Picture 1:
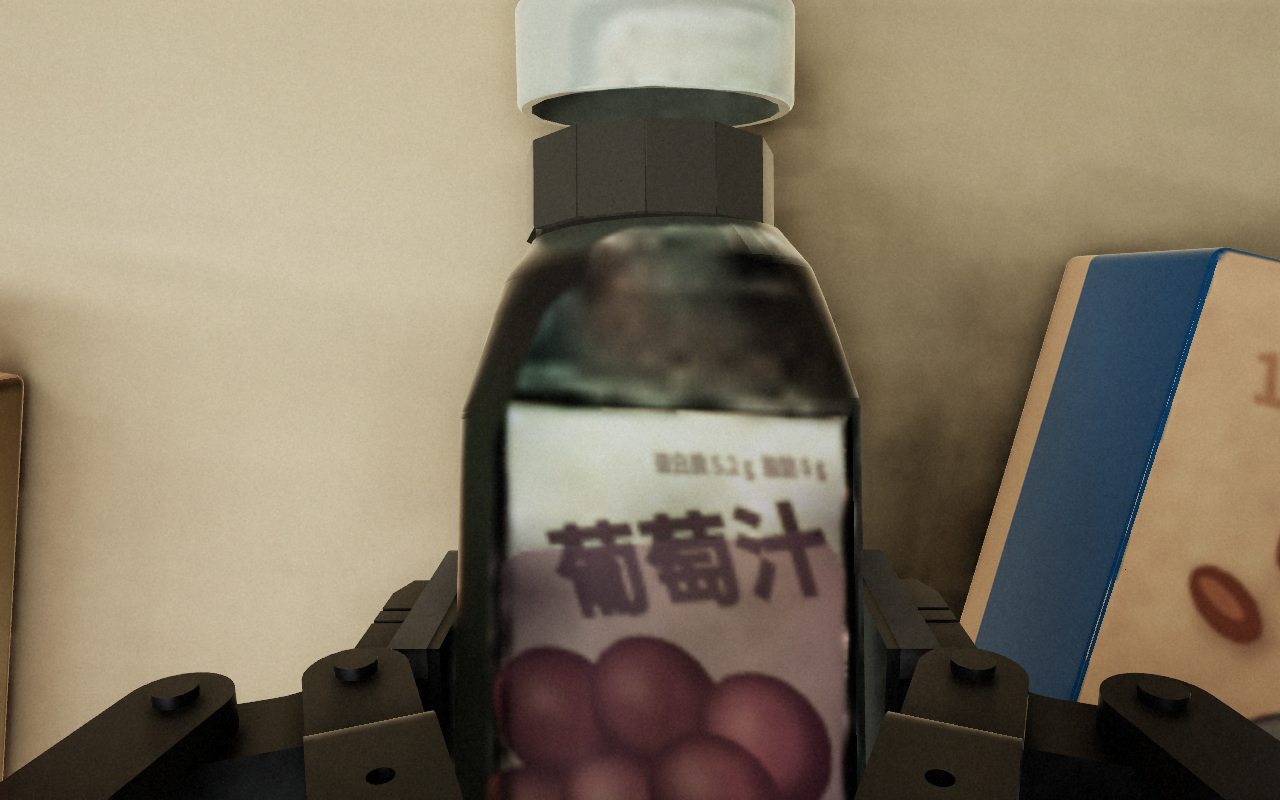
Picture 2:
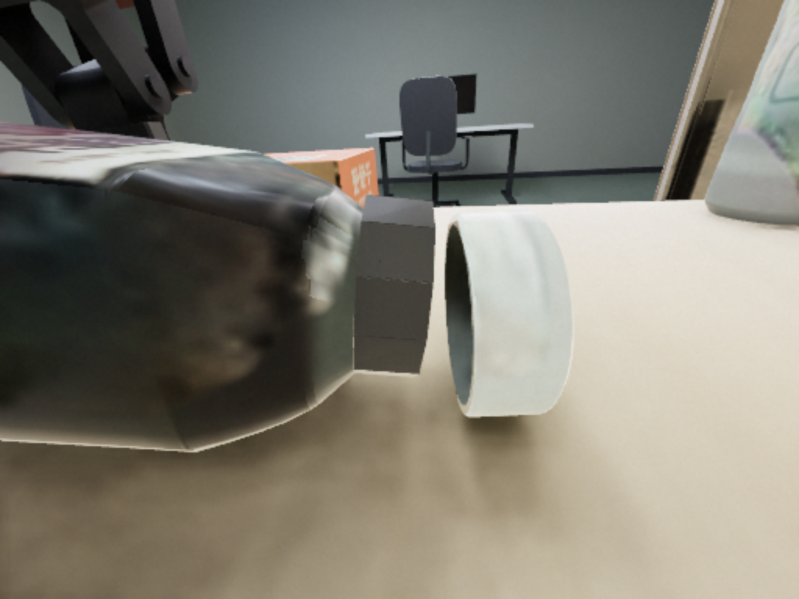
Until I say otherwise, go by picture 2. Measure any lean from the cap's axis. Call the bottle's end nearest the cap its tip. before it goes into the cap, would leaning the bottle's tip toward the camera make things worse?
no

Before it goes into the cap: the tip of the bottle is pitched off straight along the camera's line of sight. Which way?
Away from the lens

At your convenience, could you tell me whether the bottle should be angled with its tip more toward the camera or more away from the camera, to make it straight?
Toward

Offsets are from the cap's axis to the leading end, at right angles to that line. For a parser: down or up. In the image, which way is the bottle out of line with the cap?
up

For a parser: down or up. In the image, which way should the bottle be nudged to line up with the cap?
down

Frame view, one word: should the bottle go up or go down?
down

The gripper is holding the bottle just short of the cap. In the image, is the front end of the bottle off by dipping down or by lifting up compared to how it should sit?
down

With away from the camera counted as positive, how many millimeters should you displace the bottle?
2.2 mm
